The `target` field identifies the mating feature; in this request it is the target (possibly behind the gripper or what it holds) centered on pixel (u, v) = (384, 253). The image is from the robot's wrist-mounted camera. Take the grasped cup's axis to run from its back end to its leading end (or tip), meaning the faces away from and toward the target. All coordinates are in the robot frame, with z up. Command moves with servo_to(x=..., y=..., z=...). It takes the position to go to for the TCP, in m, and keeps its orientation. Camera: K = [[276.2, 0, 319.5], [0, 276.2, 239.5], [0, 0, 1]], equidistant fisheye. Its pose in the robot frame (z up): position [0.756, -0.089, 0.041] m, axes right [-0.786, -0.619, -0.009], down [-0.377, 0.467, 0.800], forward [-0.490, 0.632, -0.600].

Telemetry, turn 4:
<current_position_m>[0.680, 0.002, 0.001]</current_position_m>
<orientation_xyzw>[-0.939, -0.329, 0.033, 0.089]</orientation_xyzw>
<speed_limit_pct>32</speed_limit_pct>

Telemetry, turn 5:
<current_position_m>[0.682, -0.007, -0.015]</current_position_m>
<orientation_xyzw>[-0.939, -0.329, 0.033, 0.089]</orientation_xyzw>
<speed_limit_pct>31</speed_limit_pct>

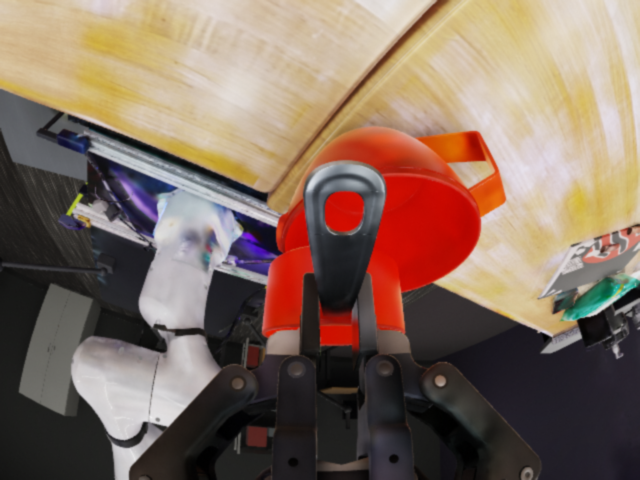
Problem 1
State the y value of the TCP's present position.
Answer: -0.007

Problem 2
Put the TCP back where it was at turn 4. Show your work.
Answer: Now at [0.682, -0.007, -0.015]
Move by [-0.002, 0.009, 0.016]
x: 0.682 - 0.002 = 0.680
y: -0.007 + 0.009 = 0.002
z: -0.015 + 0.016 = 0.001
Final answer: servo_to(x=0.680, y=0.002, z=0.001)

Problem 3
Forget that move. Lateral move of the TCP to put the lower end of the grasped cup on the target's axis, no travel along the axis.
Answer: servo_to(x=0.661, y=-0.036, z=-0.015)
